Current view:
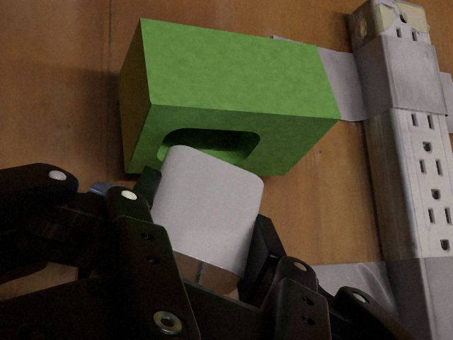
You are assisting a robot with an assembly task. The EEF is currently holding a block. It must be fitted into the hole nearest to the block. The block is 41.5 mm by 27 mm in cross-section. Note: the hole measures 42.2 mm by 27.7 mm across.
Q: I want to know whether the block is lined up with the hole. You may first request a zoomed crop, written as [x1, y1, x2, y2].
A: [110, 80, 330, 300]
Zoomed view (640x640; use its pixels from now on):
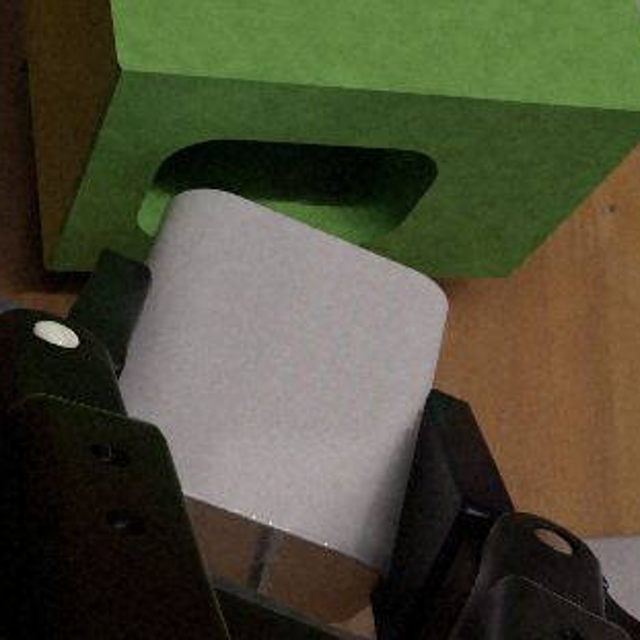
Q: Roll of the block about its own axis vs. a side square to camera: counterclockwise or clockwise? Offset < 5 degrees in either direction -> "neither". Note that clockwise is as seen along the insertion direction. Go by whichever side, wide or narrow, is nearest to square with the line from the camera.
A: Clockwise
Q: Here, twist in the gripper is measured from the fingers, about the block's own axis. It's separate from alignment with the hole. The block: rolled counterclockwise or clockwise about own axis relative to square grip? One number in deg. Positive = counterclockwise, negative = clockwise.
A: 0
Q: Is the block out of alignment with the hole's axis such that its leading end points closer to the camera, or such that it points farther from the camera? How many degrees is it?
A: Farther, 10 degrees
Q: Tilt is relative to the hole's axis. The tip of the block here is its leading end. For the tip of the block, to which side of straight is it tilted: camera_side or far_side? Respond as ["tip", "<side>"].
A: ["tip", "far_side"]
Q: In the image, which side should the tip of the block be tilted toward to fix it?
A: Left
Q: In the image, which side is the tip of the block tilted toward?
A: Right
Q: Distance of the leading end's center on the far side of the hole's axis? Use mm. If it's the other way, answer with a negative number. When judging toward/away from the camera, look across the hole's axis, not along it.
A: -0.9
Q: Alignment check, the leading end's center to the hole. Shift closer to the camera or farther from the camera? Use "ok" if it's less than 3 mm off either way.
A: ok
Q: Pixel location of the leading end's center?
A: (295, 280)
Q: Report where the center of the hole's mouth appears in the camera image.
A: (288, 197)
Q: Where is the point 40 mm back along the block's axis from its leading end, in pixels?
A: (217, 540)
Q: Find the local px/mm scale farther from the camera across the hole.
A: 3.4
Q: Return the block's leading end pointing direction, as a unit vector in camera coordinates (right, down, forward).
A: [0.22, -0.79, 0.57]
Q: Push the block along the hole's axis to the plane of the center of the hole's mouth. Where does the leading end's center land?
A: (279, 195)
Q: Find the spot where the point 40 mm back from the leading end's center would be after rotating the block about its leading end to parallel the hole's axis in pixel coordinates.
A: (346, 558)
